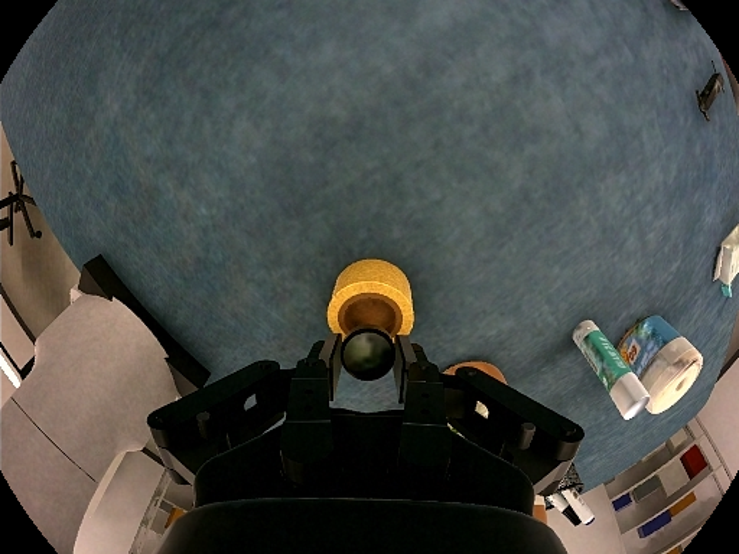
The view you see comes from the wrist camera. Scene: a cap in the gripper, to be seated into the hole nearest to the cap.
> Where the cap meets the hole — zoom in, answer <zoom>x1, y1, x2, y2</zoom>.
<zoom>270, 230, 420, 380</zoom>
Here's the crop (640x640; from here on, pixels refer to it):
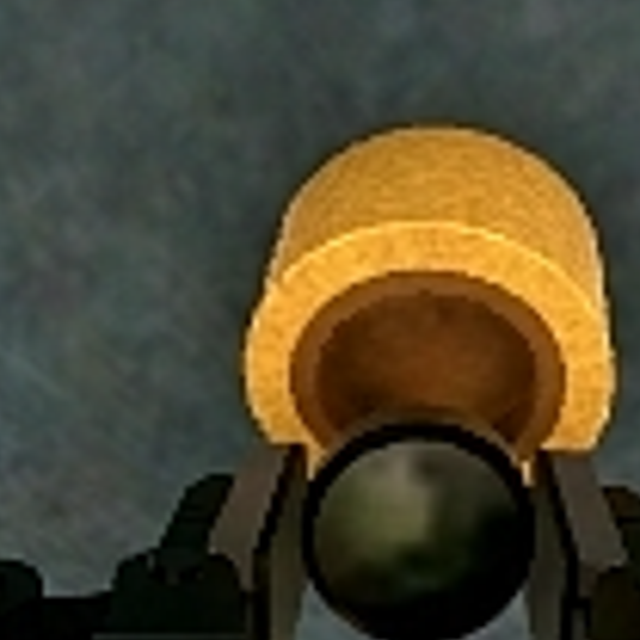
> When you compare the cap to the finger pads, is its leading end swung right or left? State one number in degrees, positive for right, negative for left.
1
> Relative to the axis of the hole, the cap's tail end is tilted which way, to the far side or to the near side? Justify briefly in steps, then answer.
Leading end at (418, 508)
10 mm back along its center line: (416, 528)
If it were straight, that would be at (413, 559)
The difference has a component of 25.3 px to the near side
At about 5.57 px/mm, that's 25.3 / 5.57 = 4.5 mm
Its tail end leans asin(4.5 / 10) = 27° that way, so its leading end points to the far side
So: Near side
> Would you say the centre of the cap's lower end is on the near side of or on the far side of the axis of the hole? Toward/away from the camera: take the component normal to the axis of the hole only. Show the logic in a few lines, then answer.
Leading end at (418, 508), hole at (427, 387)
Gap along the axis ≈ 15.6 mm
Pushed straight in, it lands at (424, 437)
Its miss has a component of 50.1 px to the far side
Scale that way ≈ 5.51 px/mm
Offset = 50.1 / 5.51 = 9.1 mm
So: Far side
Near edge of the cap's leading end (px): (428, 400)
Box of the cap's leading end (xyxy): [308, 401, 527, 611]
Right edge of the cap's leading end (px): (529, 517)
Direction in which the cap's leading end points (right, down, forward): [0.02, -0.01, 1.00]
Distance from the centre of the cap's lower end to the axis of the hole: 9.1 mm
